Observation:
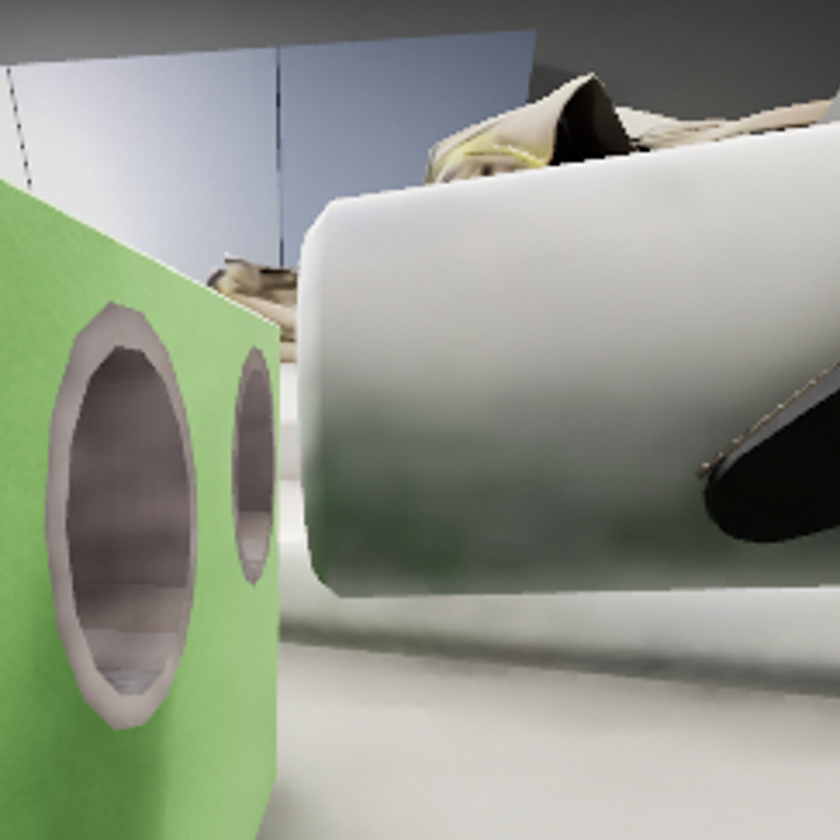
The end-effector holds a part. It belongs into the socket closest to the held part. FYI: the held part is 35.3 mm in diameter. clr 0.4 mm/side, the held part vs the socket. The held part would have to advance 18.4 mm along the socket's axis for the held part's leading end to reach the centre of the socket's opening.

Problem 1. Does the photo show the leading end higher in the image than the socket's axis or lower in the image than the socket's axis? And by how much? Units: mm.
Higher, 11.3 mm

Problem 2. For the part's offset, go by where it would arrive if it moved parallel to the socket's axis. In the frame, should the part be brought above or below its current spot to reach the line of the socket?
Below

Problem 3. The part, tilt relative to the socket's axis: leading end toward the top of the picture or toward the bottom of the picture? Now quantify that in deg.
Down, 4°

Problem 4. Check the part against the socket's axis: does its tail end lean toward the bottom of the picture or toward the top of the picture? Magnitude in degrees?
Up, 4°
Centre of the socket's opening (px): (143, 531)
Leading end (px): (315, 421)
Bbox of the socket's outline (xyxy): [67, 346, 190, 695]
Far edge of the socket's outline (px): (191, 522)
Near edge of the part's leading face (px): (293, 403)
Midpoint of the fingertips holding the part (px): (632, 438)
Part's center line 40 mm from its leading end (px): (767, 384)
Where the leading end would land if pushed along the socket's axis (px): (145, 423)
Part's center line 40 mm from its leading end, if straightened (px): (765, 414)
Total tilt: 4°
